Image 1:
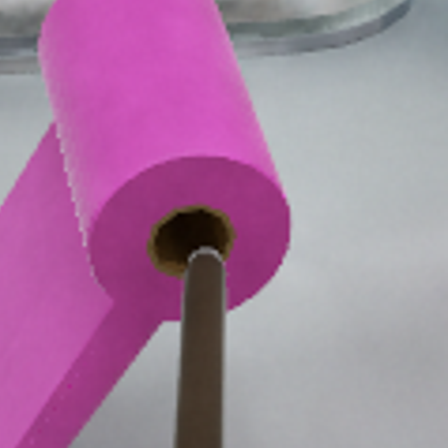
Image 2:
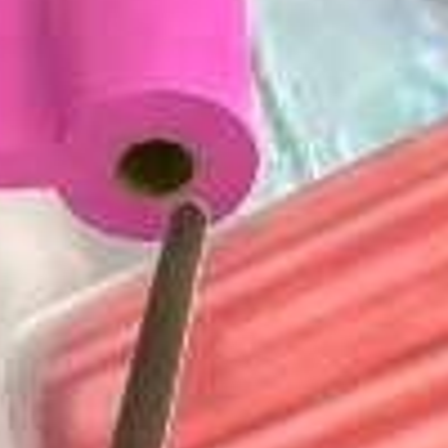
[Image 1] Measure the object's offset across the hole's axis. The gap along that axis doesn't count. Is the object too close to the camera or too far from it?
Too close
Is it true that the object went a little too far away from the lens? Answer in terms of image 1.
No
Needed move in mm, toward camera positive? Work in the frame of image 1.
-3.7 mm
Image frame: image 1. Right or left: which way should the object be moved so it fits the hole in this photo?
left
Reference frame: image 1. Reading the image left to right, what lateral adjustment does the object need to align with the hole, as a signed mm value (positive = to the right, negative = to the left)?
-0.9 mm
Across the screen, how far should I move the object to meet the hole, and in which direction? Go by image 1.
0.9 mm to the left
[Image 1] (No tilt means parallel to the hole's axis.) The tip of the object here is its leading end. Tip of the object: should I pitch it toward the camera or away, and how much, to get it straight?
Away, 2°
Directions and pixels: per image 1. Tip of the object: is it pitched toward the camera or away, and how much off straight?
Toward, 2°
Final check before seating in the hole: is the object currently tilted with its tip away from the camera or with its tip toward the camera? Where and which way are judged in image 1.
It is tilted with its tip 2° toward the camera.
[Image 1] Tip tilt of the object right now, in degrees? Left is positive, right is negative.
-13°
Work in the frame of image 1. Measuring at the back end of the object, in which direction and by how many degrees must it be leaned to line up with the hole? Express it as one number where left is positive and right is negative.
-13°
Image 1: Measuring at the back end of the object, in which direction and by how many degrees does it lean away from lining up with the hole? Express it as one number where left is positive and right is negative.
+13°
